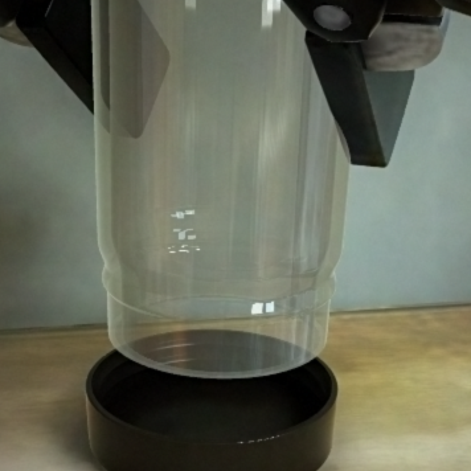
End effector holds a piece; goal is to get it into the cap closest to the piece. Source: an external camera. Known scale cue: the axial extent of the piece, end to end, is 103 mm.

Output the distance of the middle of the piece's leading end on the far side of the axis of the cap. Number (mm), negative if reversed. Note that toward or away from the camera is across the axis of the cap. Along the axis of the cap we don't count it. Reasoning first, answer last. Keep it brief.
Leading end at [217, 330], cap at [212, 377]
Gap along the axis ≈ 7.7 mm
Pushed straight in, it lands at [217, 364]
Its miss has a component of 12.9 px further from the camera
Scale that way ≈ 2.14 px/mm
Offset = 12.9 / 2.14 = 6.0 mm
Answer: +6.0
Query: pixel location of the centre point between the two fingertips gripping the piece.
[258, 115]
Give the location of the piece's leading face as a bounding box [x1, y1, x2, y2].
[108, 293, 326, 379]
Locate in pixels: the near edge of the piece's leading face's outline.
[217, 379]
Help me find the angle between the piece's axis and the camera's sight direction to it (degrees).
67
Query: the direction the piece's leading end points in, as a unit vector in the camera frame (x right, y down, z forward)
[-0.03, 0.93, 0.36]
